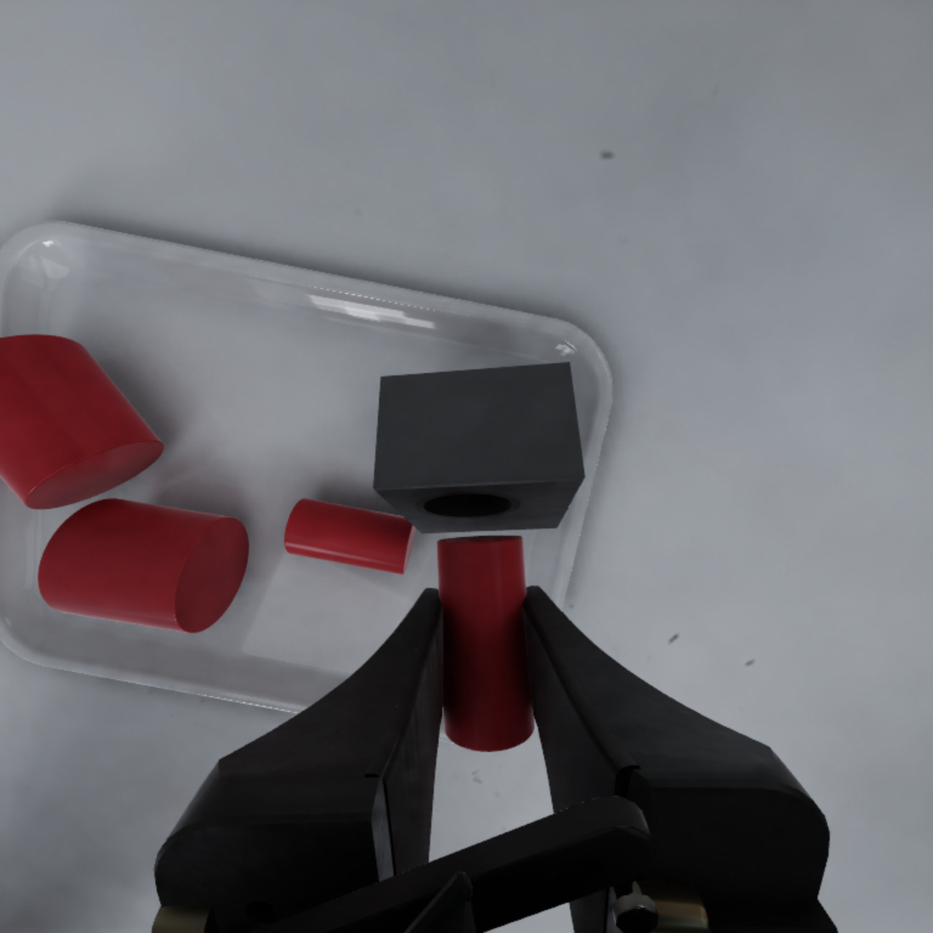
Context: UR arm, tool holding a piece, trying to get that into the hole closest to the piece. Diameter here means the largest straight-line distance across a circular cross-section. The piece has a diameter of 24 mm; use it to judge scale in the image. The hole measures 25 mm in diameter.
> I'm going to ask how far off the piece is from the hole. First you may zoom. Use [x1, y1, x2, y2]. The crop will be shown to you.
[280, 400, 740, 860]
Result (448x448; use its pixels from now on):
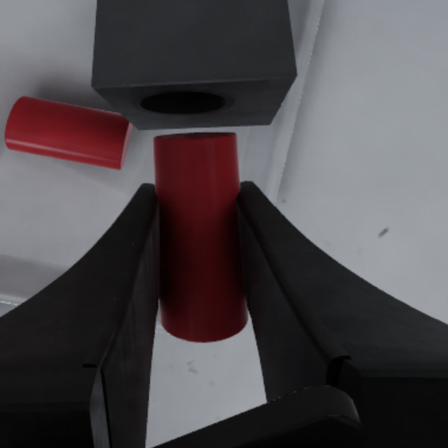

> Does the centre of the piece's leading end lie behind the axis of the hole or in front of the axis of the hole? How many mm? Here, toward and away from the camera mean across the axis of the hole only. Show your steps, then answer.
Leading end at (194, 134), hole at (183, 104)
Gap along the axis ≈ 8.4 mm
Pushed straight in, it lands at (194, 106)
Its miss has a component of 2.5 px away from the viewer
Scale that way ≈ 0.87 px/mm
Offset = 2.5 / 0.87 = 2.9 mm
So: 2.9 mm behind

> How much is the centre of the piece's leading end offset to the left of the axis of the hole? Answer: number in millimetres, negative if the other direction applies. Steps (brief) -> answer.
Leading end at (194, 134), hole at (183, 104)
Gap along the axis ≈ 8.4 mm
Pushed straight in, it lands at (194, 106)
Its miss has a component of 10.6 px to the right
Scale that way ≈ 3.43 px/mm
Offset = 10.6 / 3.43 = 3.1 mm
So: -3.1

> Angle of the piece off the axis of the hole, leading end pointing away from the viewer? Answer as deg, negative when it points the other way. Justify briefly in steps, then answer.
If it were straight, the piece would be seen about 80° from end-on
It's seen about 94° from end-on
Its tail end leans 94 - 80 = 14° away from the viewer, so its leading end points toward the viewer
So: -14

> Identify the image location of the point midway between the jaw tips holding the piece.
(198, 212)

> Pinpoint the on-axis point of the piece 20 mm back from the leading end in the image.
(198, 206)

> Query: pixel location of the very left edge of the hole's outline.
(140, 105)
